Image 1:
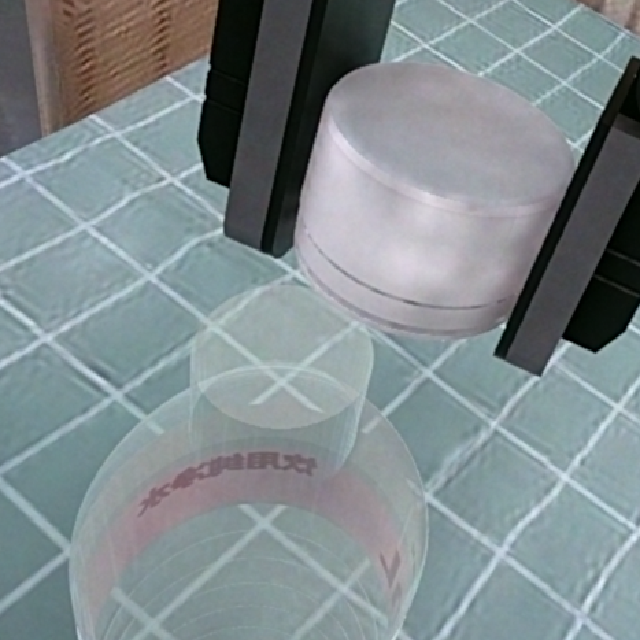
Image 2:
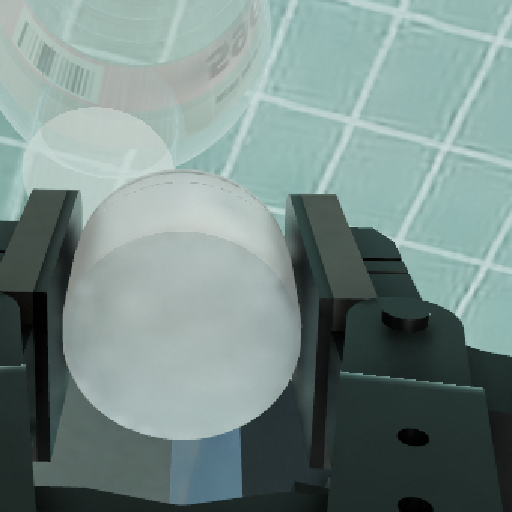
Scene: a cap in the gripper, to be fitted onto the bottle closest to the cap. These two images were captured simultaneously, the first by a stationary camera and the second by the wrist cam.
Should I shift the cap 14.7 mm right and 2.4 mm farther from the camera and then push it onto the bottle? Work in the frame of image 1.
Not yet. That move goes the wrong way. Tilt the cap's tail end 4° left and 9° closer to the camera, pivoting on its leading end. Move the cap 14.7 mm left and 2.4 mm farther from the camera. Then slide it straight on.
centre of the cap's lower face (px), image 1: [414, 256]
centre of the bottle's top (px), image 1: [285, 352]
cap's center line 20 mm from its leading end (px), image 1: [456, 132]
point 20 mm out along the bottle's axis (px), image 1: [297, 267]
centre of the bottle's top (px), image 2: [98, 175]
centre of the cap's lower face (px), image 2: [182, 267]
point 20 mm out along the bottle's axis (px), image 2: [87, 242]
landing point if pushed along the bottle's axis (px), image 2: [185, 165]
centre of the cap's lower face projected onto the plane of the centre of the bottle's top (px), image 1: [381, 379]

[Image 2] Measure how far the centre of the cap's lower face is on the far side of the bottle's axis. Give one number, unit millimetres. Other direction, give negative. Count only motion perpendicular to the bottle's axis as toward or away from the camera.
-3.6

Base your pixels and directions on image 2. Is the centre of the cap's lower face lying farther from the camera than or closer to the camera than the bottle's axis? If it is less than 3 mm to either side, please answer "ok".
closer

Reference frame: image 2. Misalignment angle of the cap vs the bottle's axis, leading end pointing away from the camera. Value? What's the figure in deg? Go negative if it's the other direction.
10

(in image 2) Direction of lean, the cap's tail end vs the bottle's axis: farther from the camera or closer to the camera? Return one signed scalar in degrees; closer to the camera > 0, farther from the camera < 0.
10
